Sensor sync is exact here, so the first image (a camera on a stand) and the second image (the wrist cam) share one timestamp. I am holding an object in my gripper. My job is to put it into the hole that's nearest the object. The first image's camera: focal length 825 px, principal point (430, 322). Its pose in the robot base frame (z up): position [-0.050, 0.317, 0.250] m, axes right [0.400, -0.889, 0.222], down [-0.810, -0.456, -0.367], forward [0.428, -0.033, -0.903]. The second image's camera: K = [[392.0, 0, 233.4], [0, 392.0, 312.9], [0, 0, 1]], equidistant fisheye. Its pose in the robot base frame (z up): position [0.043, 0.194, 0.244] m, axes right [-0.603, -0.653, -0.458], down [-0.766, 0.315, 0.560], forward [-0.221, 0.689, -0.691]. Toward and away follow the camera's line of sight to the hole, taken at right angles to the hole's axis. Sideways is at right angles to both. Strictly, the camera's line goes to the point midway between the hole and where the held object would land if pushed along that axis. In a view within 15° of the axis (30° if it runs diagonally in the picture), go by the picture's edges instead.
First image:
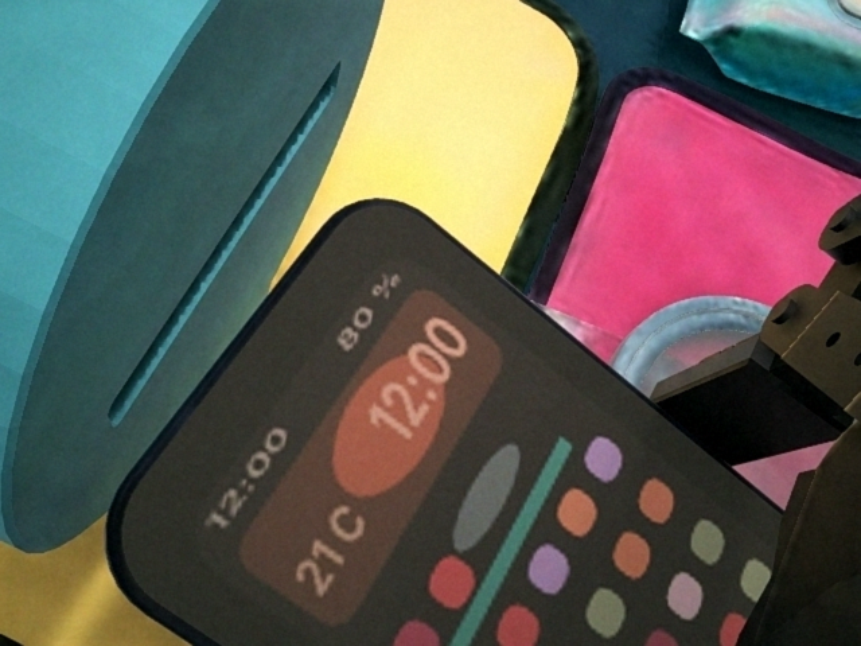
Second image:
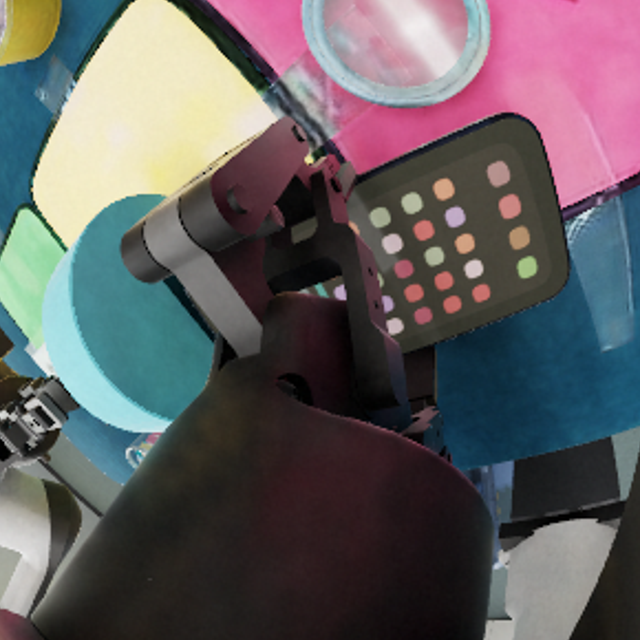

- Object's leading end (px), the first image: (231, 341)
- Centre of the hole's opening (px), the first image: (238, 227)
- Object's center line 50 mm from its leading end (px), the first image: (457, 509)
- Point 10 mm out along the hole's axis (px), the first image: (284, 251)
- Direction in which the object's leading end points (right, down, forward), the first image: [-0.77, -0.61, -0.18]
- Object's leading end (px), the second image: (220, 338)
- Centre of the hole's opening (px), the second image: (188, 299)
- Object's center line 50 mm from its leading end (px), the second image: (306, 303)
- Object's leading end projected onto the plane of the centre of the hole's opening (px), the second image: (206, 344)
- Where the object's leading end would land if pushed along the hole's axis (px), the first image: (167, 309)

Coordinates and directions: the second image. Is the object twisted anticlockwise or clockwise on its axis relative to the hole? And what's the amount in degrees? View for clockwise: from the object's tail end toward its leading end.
Anticlockwise, 1 degree

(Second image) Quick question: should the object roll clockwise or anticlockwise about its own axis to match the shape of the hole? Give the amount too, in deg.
Clockwise, 1 degree

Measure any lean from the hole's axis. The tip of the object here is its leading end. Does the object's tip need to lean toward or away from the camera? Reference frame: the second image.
It needs to lean away from the camera.

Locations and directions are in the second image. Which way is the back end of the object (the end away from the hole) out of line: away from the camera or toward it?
Away from the camera

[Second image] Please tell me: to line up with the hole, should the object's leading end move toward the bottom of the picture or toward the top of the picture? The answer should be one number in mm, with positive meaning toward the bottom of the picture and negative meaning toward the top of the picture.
-25.9

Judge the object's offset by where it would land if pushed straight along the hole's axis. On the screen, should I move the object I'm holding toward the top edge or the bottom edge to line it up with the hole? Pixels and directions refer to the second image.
top
